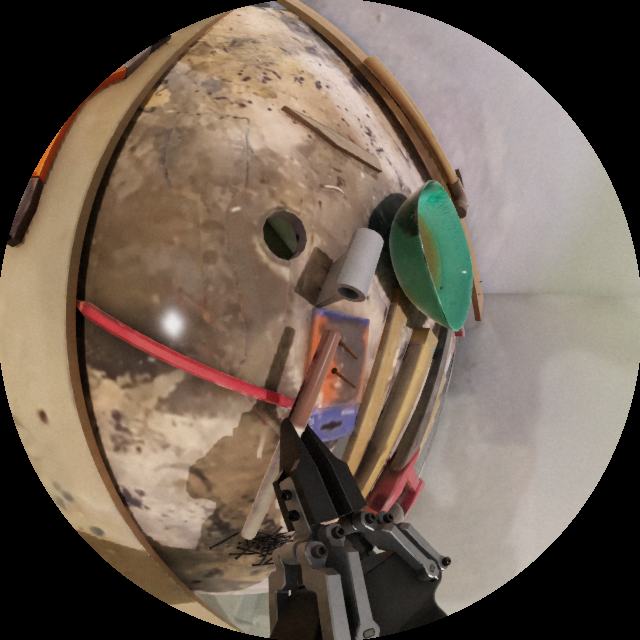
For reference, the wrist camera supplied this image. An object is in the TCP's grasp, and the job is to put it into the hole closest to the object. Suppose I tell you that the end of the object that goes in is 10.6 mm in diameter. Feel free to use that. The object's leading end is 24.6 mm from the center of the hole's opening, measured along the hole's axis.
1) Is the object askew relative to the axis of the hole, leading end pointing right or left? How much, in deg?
0°
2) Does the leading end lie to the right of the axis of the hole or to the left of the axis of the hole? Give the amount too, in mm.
0 mm
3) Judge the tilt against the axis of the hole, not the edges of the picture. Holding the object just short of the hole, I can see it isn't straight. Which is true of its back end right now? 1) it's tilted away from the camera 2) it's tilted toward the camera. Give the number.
1
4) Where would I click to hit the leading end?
x=333, y=331
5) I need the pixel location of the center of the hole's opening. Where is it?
x=348, y=293
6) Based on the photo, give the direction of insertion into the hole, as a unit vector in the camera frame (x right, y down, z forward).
[0.36, -0.89, 0.26]
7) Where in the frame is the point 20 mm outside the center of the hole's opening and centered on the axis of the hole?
x=336, y=324
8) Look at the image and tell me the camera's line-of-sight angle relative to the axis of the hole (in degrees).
66
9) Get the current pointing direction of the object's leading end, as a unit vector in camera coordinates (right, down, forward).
[0.37, -0.92, 0.16]
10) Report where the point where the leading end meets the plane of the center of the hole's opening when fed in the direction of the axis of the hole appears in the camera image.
x=347, y=293
